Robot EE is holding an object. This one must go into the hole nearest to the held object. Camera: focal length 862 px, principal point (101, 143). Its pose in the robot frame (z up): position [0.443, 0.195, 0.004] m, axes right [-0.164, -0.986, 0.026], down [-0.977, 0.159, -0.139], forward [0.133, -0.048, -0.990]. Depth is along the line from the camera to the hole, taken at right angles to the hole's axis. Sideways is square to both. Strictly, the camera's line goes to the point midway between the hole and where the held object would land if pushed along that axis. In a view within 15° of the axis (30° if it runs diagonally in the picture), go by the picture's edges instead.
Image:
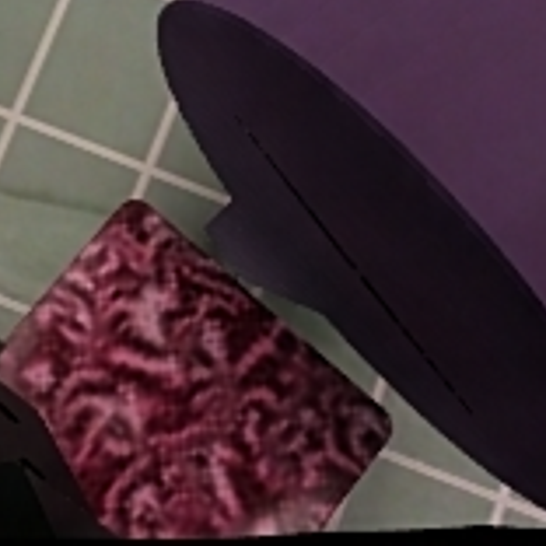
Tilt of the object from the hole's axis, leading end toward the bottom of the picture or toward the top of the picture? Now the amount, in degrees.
Up, 11°
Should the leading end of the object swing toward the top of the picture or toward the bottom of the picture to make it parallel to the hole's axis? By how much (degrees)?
Down, 11°
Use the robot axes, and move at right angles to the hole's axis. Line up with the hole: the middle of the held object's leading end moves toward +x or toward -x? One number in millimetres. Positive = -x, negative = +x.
0.2
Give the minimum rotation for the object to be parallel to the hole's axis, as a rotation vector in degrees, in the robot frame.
[0, 0, -11]
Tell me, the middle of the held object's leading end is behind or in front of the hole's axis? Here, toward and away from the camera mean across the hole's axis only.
Behind
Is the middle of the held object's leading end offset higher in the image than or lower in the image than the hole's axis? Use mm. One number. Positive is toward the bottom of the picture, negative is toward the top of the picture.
-2.7
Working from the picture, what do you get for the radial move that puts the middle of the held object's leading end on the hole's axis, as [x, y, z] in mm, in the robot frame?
[-0.2, -0.1, 14.4]
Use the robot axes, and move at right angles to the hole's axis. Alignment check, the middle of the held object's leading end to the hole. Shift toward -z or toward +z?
+z
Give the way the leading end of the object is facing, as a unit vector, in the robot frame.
[0.64, -0.77, 0.01]
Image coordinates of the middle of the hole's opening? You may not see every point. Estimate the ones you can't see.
(348, 261)
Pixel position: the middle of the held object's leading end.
(264, 304)
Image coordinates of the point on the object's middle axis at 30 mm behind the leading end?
(143, 453)
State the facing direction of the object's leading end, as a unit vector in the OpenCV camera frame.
[0.65, -0.75, 0.12]
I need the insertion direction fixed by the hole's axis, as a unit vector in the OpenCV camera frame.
[0.79, -0.60, 0.11]
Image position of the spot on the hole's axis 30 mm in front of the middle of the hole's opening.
(187, 392)
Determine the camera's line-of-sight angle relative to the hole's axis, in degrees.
76°
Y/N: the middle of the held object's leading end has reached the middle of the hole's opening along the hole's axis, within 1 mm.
No
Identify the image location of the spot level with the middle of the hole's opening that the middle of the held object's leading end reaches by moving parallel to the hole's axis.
(320, 260)
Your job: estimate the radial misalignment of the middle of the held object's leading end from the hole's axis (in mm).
14.4 mm
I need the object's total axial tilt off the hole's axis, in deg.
11°
